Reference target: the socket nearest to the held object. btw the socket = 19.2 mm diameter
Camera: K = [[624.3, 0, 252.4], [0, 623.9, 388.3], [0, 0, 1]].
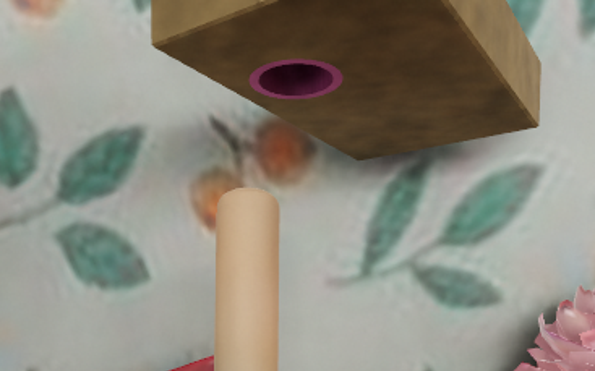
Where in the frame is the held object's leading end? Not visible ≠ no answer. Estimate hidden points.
[248, 191]
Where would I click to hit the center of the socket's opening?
[295, 80]
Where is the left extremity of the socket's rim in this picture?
[258, 80]
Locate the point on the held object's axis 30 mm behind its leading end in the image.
[246, 313]
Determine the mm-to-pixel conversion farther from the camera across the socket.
1.7
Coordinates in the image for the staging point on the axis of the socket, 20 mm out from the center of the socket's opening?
[294, 159]
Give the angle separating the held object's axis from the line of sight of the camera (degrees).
69.2°
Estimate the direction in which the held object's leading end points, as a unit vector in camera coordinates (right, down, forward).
[0.01, -1.00, 0.06]
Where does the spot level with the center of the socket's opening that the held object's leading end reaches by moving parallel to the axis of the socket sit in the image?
[249, 62]
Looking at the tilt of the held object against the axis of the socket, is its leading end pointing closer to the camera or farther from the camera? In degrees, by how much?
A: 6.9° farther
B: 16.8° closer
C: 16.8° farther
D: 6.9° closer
A
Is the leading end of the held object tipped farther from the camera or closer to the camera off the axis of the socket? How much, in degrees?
farther, 6.9°
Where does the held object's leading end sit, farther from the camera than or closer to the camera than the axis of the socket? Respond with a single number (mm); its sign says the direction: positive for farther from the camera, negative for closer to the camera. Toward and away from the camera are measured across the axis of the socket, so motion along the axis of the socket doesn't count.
-11
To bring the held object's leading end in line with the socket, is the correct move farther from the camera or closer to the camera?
farther
